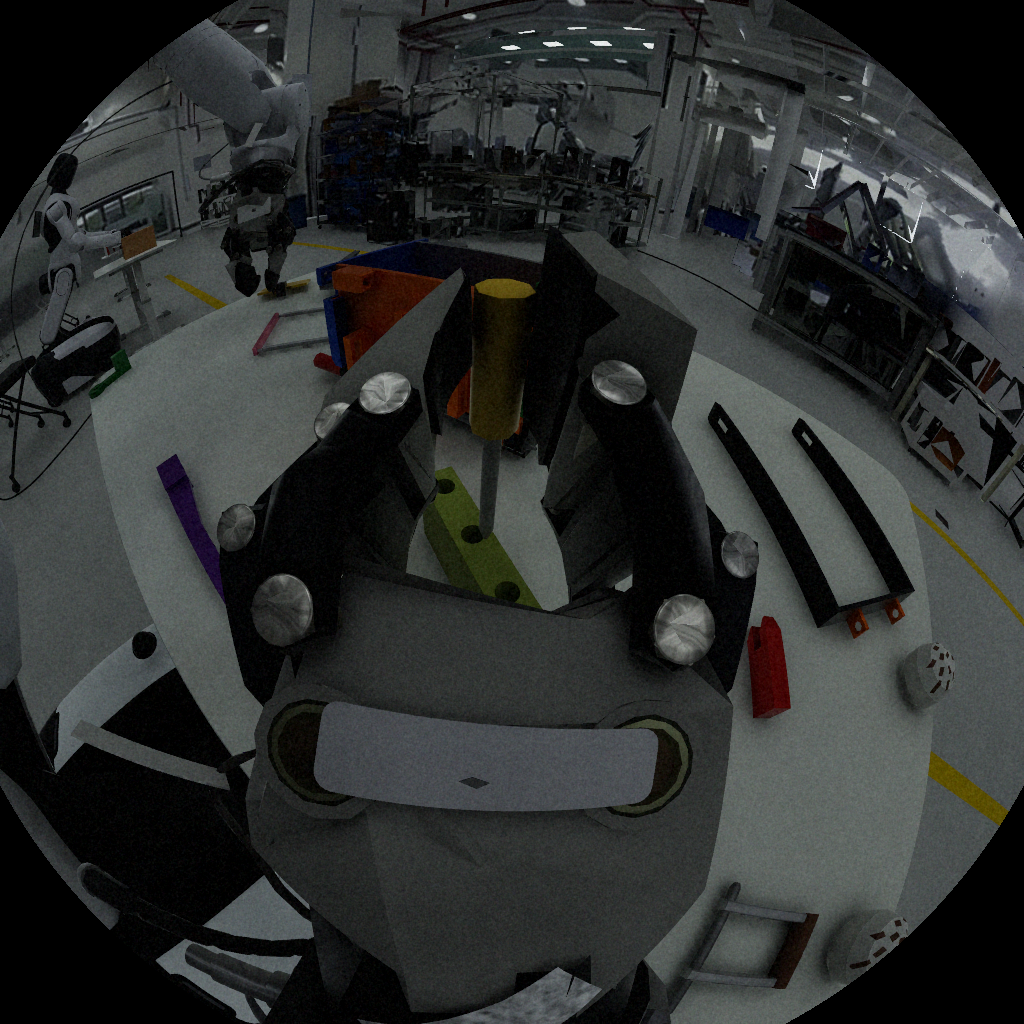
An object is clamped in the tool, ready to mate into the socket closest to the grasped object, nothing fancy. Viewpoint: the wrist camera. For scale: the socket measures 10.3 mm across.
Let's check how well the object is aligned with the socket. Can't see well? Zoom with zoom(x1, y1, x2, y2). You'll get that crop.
zoom(410, 490, 520, 600)
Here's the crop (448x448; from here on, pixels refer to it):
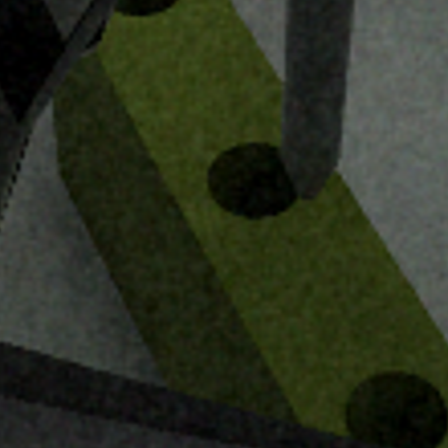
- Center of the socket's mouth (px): (254, 180)
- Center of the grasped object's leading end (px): (307, 193)
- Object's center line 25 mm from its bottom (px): (318, 37)
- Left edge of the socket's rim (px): (206, 177)
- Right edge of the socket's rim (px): (302, 183)
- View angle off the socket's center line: 38°
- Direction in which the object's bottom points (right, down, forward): [-0.09, 0.62, 0.78]
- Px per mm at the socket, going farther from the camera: 7.4
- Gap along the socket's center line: 5.7 mm
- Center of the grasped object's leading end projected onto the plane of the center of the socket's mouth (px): (305, 226)
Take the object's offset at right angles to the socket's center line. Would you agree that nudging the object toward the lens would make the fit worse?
Yes
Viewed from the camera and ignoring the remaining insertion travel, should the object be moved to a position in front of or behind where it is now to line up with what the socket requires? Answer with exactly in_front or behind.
behind
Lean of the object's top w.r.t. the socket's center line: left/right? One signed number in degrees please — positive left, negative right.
1
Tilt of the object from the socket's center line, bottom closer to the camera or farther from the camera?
Farther
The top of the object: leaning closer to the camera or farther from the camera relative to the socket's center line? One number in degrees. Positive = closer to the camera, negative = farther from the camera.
3
